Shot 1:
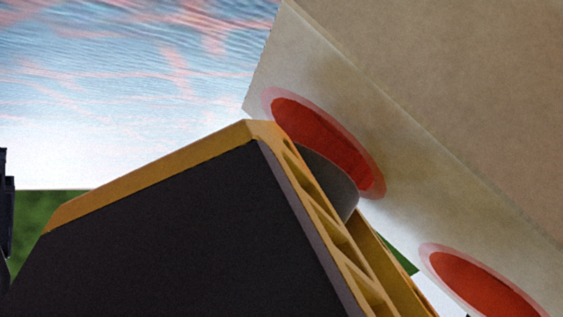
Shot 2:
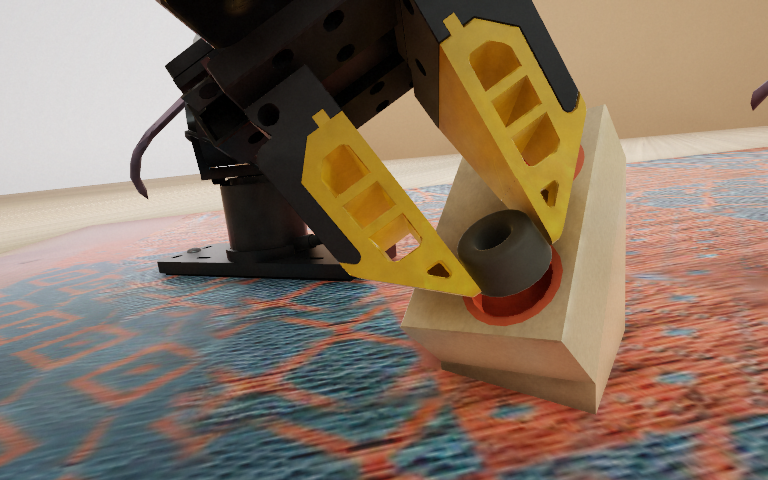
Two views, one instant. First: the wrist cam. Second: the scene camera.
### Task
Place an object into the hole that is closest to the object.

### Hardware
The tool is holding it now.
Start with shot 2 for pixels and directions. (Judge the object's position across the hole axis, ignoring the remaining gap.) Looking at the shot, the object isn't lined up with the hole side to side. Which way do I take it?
Left

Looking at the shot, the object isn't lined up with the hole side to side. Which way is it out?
Right

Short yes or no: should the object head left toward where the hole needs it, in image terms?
Yes

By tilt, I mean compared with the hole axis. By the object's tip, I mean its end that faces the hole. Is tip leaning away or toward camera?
toward

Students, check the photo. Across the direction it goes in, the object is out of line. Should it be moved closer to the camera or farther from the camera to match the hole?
Farther

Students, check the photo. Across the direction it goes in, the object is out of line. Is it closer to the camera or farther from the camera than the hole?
Closer

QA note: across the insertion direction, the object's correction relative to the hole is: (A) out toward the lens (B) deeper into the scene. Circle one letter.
B
